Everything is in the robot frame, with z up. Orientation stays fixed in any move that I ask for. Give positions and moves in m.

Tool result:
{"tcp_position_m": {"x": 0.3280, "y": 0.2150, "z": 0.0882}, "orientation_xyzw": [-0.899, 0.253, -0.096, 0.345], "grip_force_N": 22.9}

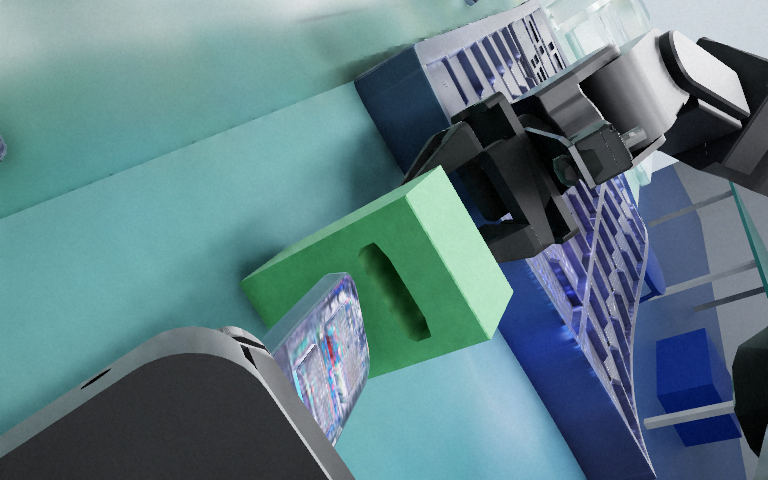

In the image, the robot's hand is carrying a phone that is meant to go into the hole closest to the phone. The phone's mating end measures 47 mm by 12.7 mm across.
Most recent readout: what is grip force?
22.9 N
